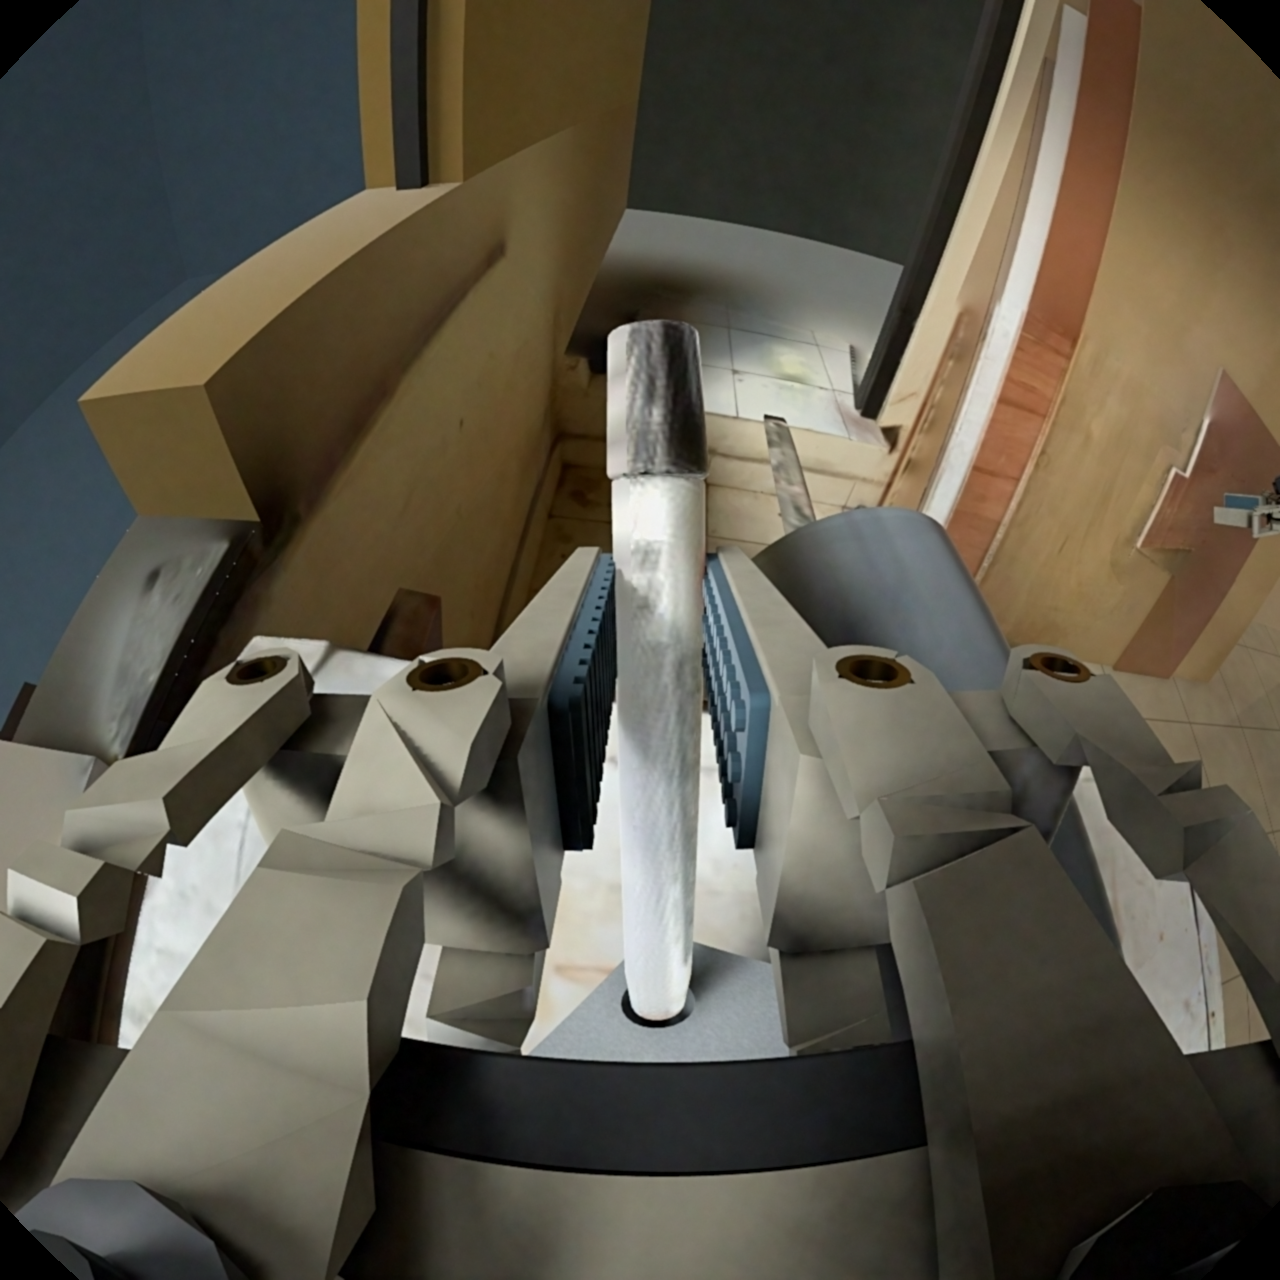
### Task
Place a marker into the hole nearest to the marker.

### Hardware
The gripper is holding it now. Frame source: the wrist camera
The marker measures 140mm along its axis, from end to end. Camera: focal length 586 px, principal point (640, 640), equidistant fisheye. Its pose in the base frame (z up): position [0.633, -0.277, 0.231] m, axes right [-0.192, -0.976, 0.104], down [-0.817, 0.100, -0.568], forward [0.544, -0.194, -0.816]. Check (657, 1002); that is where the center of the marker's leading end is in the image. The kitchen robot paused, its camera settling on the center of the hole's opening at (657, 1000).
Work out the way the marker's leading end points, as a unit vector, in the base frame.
[-0.69, 0.04, -0.73]
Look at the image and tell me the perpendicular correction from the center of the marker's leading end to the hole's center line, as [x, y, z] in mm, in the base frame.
[1.3, -0.5, -1.3]
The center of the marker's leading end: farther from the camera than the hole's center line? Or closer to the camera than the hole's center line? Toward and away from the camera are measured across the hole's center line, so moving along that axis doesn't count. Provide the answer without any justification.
closer
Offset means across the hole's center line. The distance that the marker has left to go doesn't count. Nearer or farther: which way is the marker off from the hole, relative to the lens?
Nearer
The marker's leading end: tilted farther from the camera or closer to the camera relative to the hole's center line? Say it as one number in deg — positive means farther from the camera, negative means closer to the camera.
+1
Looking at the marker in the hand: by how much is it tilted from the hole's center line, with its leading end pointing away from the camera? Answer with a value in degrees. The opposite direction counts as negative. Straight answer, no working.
+1
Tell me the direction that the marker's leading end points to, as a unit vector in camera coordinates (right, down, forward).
[0.01, 0.98, 0.21]
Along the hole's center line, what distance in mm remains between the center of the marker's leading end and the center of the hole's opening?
1.4 mm
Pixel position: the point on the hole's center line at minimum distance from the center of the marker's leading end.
(657, 996)
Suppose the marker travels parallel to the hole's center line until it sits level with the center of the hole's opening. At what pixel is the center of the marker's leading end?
(657, 1006)
